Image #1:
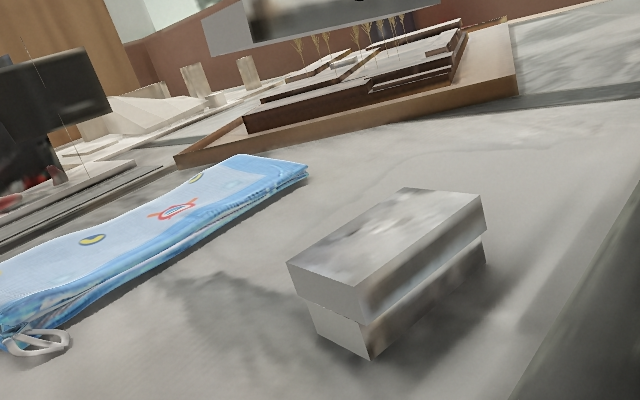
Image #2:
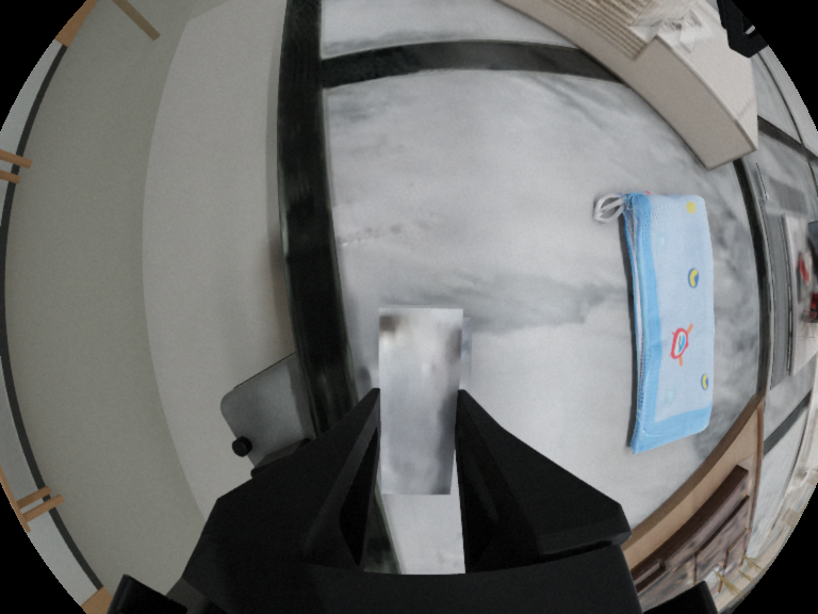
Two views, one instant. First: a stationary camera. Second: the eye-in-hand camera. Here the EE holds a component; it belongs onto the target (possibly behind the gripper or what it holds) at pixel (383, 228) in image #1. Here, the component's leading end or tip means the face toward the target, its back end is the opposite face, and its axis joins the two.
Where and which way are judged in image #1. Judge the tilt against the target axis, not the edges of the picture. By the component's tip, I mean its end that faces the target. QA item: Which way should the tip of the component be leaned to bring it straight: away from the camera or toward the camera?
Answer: The tip should be leaned 3° away from the camera.

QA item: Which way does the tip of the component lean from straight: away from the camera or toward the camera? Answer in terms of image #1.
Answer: The tip leans 3° toward the camera.

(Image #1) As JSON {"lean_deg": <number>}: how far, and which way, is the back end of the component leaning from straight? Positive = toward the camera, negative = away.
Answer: {"lean_deg": -3}

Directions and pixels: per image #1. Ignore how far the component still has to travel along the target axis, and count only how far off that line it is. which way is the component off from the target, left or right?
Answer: right

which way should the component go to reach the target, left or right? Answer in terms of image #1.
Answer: left

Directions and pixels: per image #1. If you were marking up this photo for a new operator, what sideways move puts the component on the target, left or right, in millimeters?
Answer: Left, 2.2 mm

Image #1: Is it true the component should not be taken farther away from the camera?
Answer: No

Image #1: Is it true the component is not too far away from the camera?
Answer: Yes

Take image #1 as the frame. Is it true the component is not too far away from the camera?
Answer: Yes

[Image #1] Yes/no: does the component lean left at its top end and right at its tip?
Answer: no

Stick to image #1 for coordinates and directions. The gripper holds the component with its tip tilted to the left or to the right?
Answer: The tip is tilted to the left.

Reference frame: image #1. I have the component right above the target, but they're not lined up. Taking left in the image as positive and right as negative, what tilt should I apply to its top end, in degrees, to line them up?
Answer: 4°
